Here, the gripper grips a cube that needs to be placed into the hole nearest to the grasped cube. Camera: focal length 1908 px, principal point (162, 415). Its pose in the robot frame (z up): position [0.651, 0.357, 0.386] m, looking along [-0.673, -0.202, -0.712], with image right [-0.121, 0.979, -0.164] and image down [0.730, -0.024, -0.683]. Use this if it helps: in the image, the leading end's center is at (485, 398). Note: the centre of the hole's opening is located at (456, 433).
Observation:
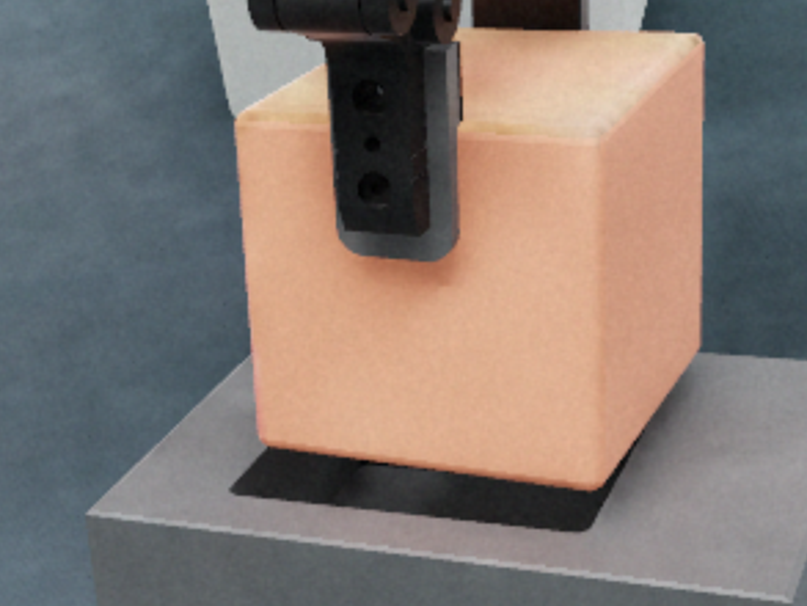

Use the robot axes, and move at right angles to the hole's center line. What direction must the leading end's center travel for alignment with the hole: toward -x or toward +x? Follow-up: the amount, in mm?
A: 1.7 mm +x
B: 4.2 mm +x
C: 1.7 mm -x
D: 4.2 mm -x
B

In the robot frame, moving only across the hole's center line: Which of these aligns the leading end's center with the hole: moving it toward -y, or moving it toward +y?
-y

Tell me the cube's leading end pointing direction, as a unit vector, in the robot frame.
[0.38, -0.01, -0.93]

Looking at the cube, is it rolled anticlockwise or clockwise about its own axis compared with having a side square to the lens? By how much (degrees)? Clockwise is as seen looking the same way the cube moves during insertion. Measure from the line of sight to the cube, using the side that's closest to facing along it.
21° clockwise

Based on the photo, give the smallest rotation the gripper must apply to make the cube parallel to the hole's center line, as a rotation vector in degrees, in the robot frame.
[0, 0, 0]

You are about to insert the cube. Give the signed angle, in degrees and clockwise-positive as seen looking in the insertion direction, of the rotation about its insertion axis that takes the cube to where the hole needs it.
-3°

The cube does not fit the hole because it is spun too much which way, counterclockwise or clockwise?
clockwise

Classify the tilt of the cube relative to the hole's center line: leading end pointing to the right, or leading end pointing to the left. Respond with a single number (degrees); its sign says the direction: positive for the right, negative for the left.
-1

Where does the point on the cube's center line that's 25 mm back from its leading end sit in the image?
(481, 281)

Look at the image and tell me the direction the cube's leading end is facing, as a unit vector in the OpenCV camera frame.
[0.10, 0.91, 0.41]

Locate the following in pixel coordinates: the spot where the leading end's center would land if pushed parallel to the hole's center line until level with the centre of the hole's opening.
(486, 423)

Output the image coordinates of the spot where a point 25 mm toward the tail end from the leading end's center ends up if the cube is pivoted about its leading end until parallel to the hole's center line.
(480, 281)
